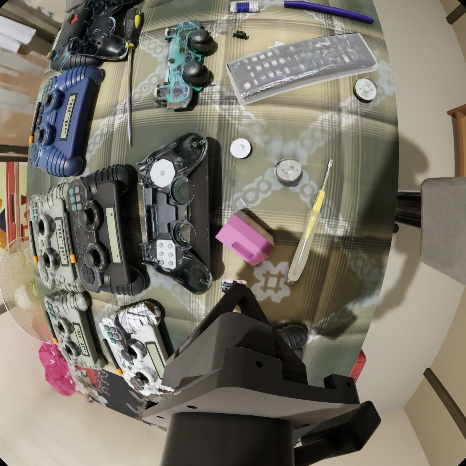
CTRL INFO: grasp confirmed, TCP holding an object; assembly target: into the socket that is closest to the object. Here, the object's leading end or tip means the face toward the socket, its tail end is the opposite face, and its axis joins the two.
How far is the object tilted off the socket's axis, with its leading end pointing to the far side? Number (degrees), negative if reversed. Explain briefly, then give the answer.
Leading end at [233, 282]
10 mm back along its center line: [233, 293]
If it were straight, that would be at [227, 292]
The difference has a component of 1.2 px to the near side
At about 0.5 px/mm, that's 1.2 / 0.5 = 2.4 mm
Its tail end leans asin(2.4 / 10) = 14° that way, so its leading end points to the far side
So: +14

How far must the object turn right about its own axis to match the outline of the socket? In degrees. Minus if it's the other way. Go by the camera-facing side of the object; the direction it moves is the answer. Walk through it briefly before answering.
Across its leading end, its midline runs from [221, 281] to [245, 283]
Matched to the socket, that would run from [222, 278] to [244, 286]
So it's rolled about 21° left
So: +21

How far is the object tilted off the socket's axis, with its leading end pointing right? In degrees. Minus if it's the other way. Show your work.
Leading end at [233, 282]
10 mm back along its center line: [233, 293]
If it were straight, that would be at [227, 292]
The difference has a component of 5.1 px right
At about 1.32 px/mm, that's 5.1 / 1.32 = 3.9 mm
Its tail end leans asin(3.9 / 10) = 23° that way, so its leading end points left
So: -23

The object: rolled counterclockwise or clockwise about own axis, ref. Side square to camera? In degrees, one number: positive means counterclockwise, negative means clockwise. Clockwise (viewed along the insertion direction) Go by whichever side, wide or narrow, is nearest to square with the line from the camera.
-7

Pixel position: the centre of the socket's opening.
[242, 250]

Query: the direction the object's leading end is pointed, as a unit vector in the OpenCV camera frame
[0.03, -0.67, 0.74]

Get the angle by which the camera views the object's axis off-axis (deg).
55°

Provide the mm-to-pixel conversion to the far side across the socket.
0.6

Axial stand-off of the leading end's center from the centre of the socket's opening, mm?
30.9 mm

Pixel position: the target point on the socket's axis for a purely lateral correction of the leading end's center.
[225, 278]

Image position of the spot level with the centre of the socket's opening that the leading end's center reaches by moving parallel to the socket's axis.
[250, 254]
